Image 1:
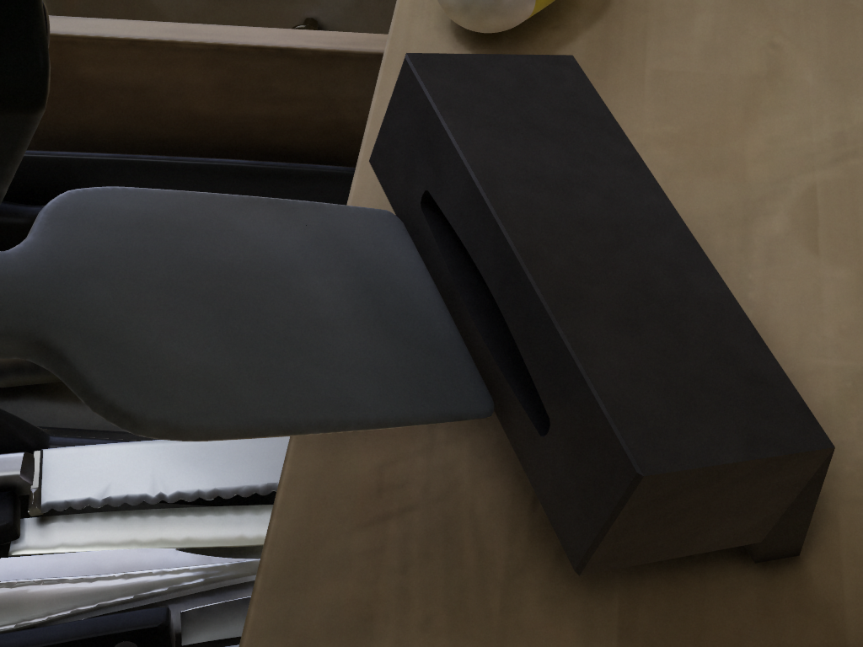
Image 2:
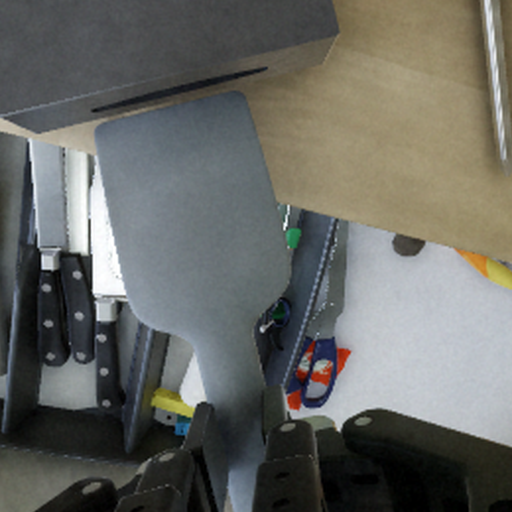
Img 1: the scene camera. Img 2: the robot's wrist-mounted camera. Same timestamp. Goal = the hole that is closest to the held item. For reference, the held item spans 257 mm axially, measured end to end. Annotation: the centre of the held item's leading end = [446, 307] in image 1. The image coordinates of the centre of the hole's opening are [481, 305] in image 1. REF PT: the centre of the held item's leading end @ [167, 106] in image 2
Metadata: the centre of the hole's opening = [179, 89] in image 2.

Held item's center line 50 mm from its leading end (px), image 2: [202, 245]
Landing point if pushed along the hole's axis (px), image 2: [165, 98]

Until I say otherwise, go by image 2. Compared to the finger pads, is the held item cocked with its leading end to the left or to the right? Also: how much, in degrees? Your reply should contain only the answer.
0 deg

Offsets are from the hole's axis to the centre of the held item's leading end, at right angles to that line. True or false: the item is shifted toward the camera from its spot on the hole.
False

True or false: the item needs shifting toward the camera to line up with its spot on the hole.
True
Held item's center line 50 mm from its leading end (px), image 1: [200, 307]

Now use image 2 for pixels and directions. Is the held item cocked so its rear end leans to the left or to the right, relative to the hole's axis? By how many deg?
0 deg

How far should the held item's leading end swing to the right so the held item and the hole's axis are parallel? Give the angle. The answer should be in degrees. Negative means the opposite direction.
0
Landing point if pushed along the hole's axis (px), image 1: [458, 306]

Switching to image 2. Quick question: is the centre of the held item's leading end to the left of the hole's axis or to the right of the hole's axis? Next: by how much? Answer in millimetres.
Left, 5.5 mm
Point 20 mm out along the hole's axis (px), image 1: [384, 313]

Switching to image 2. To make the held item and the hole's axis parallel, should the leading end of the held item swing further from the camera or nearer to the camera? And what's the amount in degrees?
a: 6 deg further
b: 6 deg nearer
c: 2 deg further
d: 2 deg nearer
b

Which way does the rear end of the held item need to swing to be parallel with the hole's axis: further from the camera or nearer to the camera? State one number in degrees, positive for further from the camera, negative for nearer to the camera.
6
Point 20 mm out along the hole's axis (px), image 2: [194, 147]
